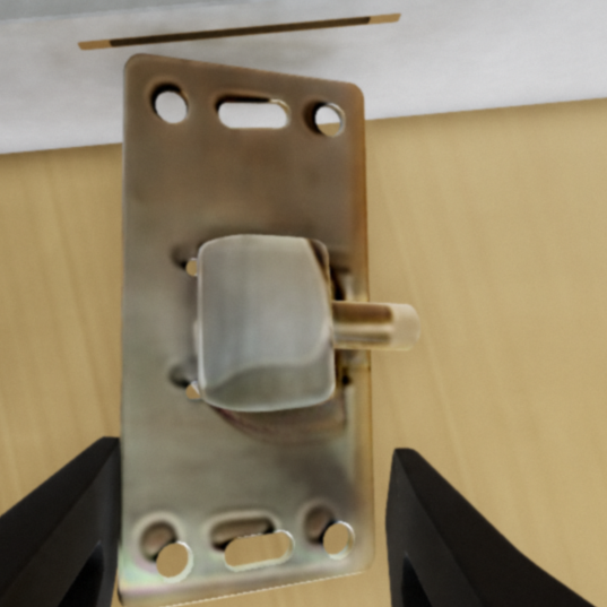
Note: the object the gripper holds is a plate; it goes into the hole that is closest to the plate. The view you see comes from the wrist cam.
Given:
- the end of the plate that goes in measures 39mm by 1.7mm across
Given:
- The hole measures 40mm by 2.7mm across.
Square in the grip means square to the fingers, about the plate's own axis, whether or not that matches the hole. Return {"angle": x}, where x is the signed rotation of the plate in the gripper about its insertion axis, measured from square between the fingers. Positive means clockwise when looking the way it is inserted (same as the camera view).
{"angle": 23}

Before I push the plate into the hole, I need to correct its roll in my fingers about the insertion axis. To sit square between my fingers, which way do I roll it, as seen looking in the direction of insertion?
Counterclockwise

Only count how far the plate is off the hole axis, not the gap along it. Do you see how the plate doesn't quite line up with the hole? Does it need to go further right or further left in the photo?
It needs to go further left.

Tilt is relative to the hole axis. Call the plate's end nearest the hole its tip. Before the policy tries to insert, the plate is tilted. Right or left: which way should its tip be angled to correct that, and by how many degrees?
Left, 5 degrees

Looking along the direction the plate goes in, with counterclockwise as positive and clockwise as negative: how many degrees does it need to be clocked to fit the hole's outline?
22°

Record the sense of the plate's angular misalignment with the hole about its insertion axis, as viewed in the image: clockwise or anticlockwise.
clockwise

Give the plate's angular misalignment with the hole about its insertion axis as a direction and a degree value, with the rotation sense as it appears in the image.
clockwise 22 deg
